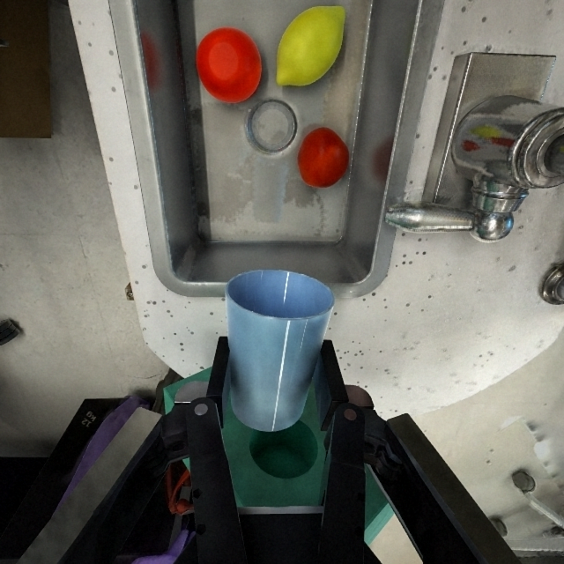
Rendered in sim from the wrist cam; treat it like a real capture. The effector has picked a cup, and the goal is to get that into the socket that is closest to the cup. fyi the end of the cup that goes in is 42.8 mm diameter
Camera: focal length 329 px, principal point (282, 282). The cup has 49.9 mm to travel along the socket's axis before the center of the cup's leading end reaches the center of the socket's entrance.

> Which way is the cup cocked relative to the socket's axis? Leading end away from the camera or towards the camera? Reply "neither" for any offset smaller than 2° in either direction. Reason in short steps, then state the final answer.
If it were straight, the cup would be seen about 41° from end-on
It's seen about 45° from end-on
Its back end leans 45 - 41 = 4° away from the camera, so its leading end points towards the camera
So: towards
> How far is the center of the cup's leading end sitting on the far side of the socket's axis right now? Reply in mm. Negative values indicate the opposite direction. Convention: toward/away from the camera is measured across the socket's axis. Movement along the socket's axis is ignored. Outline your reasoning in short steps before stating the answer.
Leading end at (267, 402), socket at (283, 444)
Gap along the axis ≈ 49.9 mm
Pushed straight in, it lands at (260, 461)
Its miss has a component of 21.0 px towards the camera
Scale that way ≈ 1.51 px/mm
Offset = 21.0 / 1.51 = 13.9 mm
So: -13.9
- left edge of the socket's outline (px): (249, 438)
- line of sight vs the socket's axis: 36°
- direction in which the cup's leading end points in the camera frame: [-0.11, 0.90, 0.41]
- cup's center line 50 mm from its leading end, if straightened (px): (277, 325)
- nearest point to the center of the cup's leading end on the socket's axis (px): (293, 386)
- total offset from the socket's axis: 18.9 mm
